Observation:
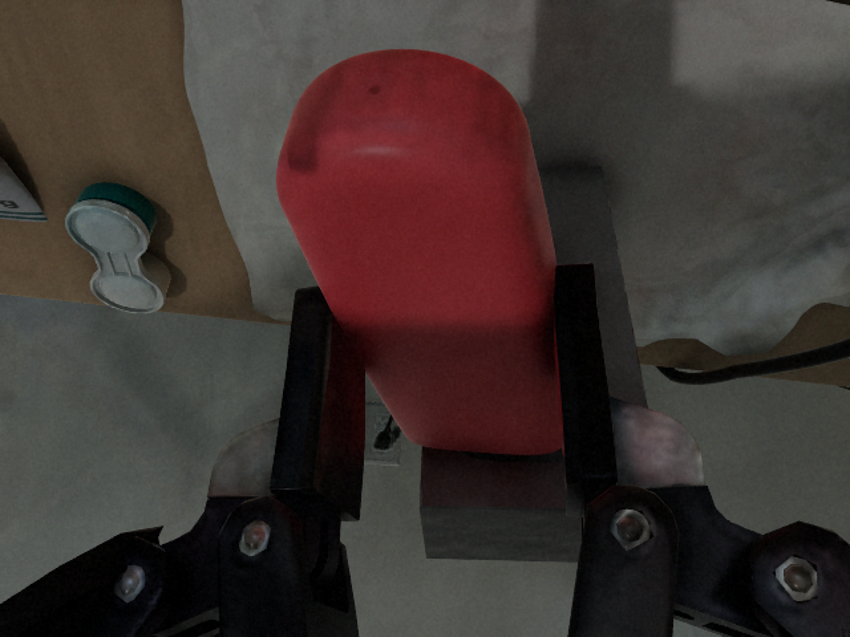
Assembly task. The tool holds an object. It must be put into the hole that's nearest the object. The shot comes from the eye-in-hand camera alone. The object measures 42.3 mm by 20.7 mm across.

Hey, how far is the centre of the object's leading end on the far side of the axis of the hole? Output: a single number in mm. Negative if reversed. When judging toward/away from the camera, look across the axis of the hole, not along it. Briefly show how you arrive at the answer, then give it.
Leading end at [484, 413], hole at [536, 424]
Gap along the axis ≈ 8.0 mm
Pushed straight in, it lands at [483, 427]
Its miss has a component of 11.2 px towards the camera
Scale that way ≈ 3.39 px/mm
Offset = 11.2 / 3.39 = 3.3 mm
So: -3.3
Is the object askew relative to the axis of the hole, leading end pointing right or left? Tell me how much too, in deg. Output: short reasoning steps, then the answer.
Leading end at [484, 413]
50 mm back along its center line: [452, 317]
If it were straight, that would be at [492, 289]
The difference has a component of 34.5 px left
At about 5.23 px/mm, that's 34.5 / 5.23 = 6.6 mm
Its rear end leans asin(6.6 / 50) = 8° that way, so its leading end points right
So: 8° right
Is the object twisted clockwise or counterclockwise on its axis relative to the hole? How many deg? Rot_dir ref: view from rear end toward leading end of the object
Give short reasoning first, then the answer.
Across its leading end, its midline runs from [404, 408] to [569, 418]
Matched to the hole, that would run from [403, 417] to [569, 409]
So it's rolled about 7° clockwise
So: 7° clockwise
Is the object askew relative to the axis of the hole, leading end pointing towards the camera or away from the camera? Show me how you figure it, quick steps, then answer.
Leading end at [484, 413]
50 mm back along its center line: [452, 317]
If it were straight, that would be at [492, 289]
The difference has a component of 30.1 px towards the camera
At about 4.15 px/mm, that's 30.1 / 4.15 = 7.3 mm
Its rear end leans asin(7.3 / 50) = 8° that way, so its leading end points away from the camera
So: Away
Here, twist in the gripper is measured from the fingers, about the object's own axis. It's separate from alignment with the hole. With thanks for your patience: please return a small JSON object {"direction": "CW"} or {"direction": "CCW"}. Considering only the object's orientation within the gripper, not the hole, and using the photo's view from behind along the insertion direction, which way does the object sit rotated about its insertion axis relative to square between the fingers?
{"direction": "CW"}
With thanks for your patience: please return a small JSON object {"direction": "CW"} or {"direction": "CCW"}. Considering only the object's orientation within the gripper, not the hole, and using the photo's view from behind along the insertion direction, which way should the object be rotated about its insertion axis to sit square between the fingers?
{"direction": "CCW"}
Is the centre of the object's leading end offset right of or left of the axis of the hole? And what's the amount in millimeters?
13.5 mm left
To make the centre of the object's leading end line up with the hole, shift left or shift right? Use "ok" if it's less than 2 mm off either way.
Right
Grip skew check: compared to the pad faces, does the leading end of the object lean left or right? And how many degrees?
1° right
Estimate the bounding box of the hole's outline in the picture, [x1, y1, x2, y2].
[454, 389, 621, 462]
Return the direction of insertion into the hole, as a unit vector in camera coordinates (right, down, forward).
[0.04, 0.60, 0.80]
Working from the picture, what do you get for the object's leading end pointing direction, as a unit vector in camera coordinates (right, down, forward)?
[0.20, 0.49, 0.85]
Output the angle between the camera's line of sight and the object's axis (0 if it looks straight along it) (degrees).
22
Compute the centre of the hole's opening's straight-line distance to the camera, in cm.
17.6 cm
